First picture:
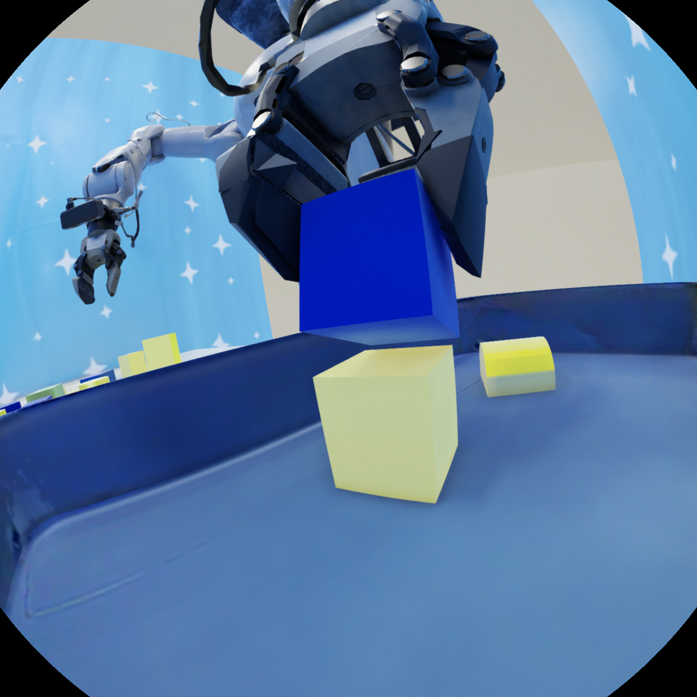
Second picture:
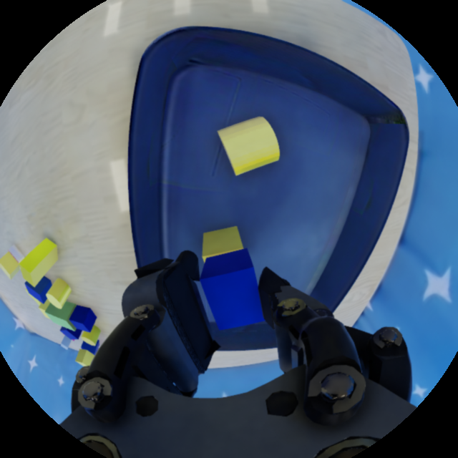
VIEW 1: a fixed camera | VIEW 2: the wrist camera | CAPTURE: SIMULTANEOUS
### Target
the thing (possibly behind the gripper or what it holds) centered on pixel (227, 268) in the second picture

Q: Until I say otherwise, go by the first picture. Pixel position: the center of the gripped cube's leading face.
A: (392, 334)
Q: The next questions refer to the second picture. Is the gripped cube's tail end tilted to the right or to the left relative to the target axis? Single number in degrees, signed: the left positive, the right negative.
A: +2
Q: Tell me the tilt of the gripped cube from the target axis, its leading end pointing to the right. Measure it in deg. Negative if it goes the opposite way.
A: +2
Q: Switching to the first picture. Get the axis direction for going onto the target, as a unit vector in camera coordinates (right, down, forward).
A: [0.16, 0.97, 0.16]
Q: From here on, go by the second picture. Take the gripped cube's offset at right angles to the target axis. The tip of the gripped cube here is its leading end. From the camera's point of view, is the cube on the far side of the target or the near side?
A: The far side
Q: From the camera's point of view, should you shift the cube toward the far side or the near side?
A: The near side
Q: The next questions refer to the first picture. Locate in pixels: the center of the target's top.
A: (389, 359)
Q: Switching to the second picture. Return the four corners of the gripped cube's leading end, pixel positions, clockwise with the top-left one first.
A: (206, 257), (247, 247), (257, 293), (220, 301)
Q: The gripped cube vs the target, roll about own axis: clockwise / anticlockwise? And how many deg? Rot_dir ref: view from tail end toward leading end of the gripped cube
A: 2° anticlockwise
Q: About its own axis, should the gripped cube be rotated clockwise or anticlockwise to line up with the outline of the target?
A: clockwise
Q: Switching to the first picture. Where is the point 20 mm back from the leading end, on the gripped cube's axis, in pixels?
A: (387, 255)
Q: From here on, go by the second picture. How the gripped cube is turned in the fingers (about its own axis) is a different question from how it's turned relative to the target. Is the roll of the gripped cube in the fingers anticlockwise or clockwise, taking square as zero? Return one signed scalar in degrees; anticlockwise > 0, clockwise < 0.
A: +1
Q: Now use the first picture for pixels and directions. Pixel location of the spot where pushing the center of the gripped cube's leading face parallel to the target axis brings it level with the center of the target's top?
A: (396, 362)
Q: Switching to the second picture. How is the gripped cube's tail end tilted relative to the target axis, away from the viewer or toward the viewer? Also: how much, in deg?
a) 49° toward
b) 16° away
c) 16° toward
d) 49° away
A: c
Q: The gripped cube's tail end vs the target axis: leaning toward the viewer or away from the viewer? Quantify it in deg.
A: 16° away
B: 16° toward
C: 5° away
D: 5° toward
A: B
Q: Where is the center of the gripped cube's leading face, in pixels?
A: (233, 276)
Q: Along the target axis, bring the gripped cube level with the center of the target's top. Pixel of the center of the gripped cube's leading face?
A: (232, 270)
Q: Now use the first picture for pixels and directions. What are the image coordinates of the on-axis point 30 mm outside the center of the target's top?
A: (369, 240)
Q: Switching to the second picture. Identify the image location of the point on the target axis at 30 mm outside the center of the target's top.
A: (231, 302)
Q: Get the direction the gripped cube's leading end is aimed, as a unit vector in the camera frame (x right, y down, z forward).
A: [-0.01, -0.20, 0.98]
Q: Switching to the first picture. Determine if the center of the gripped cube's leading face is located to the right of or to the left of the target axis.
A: right
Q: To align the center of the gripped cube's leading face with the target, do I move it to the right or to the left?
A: left
